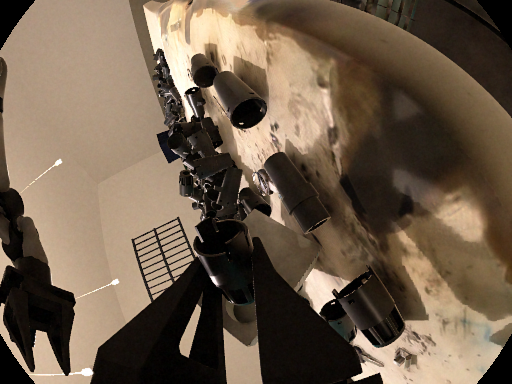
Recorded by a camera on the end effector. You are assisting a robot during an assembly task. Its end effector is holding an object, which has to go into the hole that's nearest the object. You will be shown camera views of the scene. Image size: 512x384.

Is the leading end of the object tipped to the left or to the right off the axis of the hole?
Right

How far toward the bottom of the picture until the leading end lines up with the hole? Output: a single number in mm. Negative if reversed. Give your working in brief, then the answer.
Leading end at (243, 289), hole at (244, 304)
Gap along the axis ≈ 25.4 mm
Pushed straight in, it lands at (249, 298)
Its miss has a component of 5.7 px toward the top of the picture
Scale that way ≈ 1.46 px/mm
Offset = 5.7 / 1.46 = 3.9 mm
Final answer: +3.9

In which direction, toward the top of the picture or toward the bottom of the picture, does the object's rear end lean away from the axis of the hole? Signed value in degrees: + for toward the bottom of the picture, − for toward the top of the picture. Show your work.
Leading end at (243, 289)
30 mm back along its center line: (225, 250)
If it were straight, that would be at (232, 271)
The difference has a component of 23.7 px toward the top of the picture
At about 2.16 px/mm, that's 23.7 / 2.16 = 11.0 mm
Its rear end leans asin(11.0 / 30) = 22° that way, so its leading end points toward the bottom of the picture
Final answer: -22

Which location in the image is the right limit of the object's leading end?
(263, 287)

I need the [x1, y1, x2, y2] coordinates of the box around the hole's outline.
[225, 286, 264, 323]

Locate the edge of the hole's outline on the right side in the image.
(264, 304)

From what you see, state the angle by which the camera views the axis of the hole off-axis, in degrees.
13°

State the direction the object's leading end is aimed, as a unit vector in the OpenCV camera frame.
[0.23, 0.87, 0.43]
